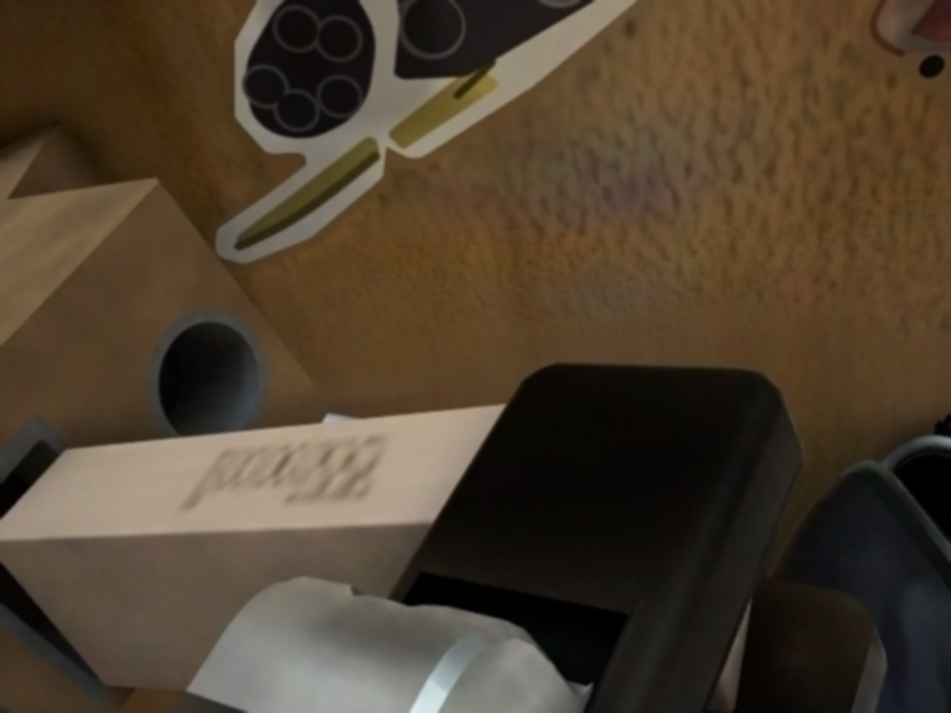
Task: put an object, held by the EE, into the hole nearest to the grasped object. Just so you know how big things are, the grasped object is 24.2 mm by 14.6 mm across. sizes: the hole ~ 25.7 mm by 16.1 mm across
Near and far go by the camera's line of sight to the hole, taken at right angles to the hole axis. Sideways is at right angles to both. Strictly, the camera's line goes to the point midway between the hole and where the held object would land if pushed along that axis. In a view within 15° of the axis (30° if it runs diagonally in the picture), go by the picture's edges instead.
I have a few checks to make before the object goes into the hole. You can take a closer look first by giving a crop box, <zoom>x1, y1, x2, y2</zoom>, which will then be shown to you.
<zoom>0, 143, 570, 713</zoom>
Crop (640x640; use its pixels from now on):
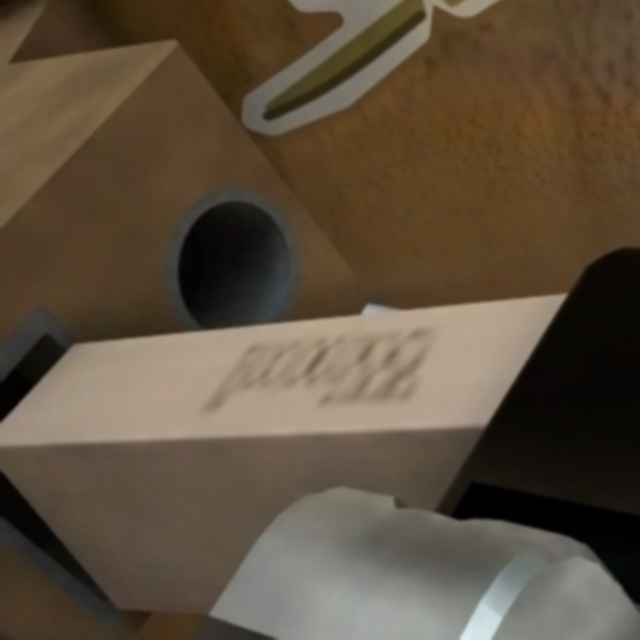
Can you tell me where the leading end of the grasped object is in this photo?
[95, 477]
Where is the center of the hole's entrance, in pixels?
[77, 470]
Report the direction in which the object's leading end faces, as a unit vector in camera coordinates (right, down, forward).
[-0.86, 0.11, 0.50]
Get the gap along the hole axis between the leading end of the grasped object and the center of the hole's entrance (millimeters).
2.7
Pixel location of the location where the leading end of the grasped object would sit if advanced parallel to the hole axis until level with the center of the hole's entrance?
[81, 473]
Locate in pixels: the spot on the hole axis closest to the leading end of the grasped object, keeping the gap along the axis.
[91, 474]
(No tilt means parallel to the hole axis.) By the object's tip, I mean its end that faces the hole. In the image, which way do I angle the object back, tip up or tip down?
Tip up
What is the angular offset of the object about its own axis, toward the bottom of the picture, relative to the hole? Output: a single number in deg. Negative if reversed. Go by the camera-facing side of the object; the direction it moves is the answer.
-8
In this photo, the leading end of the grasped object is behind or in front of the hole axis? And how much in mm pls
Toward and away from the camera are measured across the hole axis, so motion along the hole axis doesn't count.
0.6 mm behind
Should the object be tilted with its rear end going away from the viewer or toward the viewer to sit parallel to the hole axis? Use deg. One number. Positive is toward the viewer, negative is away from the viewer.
5
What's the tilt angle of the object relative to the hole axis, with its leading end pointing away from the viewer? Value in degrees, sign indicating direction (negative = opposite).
-5
